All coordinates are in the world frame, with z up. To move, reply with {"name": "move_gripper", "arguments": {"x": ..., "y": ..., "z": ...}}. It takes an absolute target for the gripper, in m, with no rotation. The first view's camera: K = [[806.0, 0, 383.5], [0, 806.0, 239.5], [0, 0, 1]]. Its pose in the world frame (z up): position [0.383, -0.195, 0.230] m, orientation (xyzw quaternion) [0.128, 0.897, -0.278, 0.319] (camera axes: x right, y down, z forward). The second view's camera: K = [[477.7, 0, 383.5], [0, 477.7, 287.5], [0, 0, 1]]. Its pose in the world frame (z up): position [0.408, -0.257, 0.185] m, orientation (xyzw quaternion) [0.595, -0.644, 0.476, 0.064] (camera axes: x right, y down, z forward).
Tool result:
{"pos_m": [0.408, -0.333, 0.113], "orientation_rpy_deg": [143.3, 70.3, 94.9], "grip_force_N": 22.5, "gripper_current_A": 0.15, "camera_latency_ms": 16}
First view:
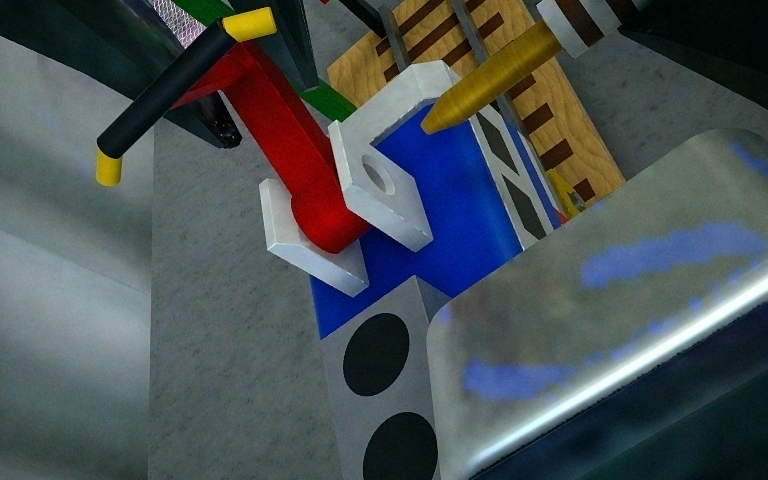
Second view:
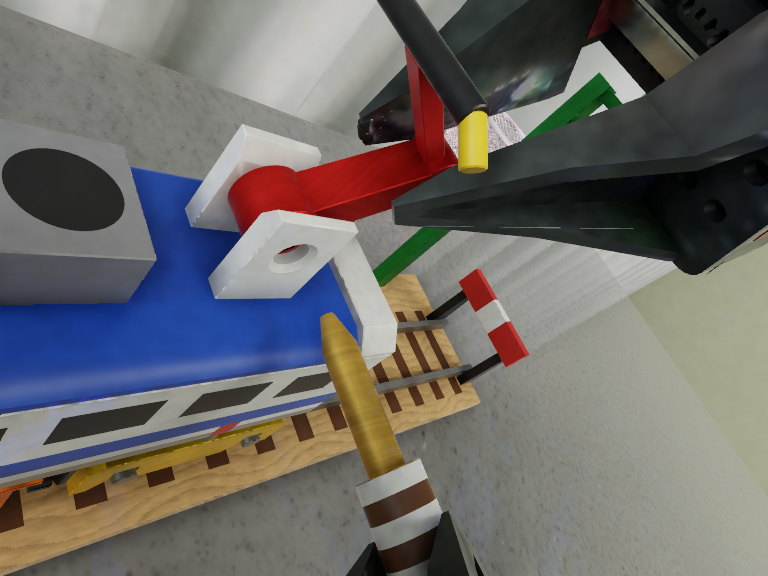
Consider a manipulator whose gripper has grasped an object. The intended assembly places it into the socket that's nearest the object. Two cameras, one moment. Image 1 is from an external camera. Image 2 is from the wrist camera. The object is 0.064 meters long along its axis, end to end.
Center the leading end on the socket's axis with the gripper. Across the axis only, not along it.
{"name": "move_gripper", "arguments": {"x": 0.407, "y": -0.329, "z": 0.114}}
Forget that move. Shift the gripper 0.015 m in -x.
{"name": "move_gripper", "arguments": {"x": 0.393, "y": -0.333, "z": 0.113}}
